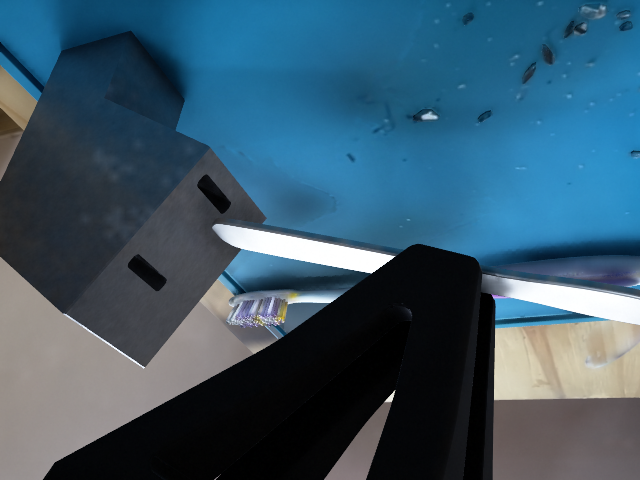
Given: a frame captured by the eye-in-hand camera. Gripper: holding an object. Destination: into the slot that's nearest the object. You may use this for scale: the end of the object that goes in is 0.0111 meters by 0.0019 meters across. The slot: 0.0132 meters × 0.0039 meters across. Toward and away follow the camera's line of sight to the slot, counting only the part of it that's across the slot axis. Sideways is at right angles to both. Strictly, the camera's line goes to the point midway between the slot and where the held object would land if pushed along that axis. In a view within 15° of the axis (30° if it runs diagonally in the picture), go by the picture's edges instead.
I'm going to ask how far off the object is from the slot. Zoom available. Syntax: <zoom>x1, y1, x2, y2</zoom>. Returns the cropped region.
<zoom>150, 140, 370, 360</zoom>
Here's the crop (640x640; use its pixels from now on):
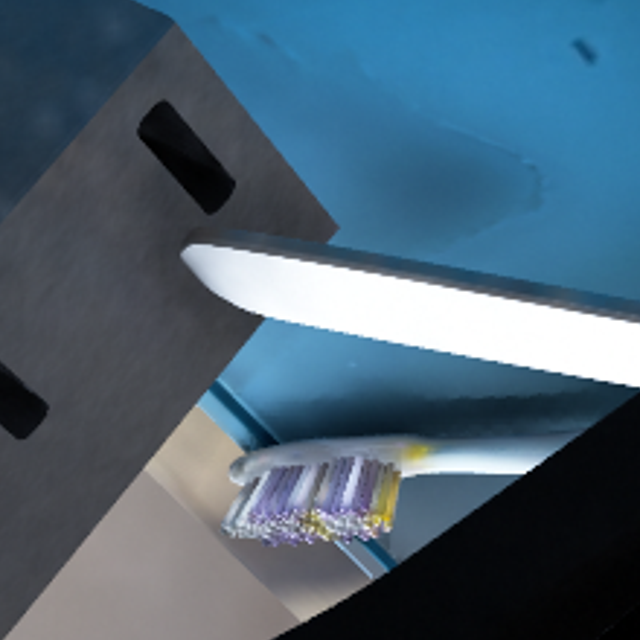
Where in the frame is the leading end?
(192, 263)
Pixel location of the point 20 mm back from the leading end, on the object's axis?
(370, 295)
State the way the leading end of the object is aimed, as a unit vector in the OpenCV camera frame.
[-0.79, -0.14, 0.59]
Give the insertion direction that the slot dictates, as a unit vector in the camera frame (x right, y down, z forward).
[-0.70, -0.36, 0.62]
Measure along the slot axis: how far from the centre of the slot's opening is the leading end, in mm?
3.5 mm
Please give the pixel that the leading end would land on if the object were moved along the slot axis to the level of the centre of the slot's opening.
(168, 249)
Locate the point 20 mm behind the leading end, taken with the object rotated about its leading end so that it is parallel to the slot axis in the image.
(346, 352)
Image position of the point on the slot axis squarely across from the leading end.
(213, 172)
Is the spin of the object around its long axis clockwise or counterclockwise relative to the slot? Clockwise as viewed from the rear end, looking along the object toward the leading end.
Clockwise
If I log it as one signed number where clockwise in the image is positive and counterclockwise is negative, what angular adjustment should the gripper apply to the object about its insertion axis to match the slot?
-4°
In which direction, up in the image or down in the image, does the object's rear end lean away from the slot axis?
Up
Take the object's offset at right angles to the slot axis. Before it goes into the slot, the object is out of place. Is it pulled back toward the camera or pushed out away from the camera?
Pushed out
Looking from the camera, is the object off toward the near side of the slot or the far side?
Far side
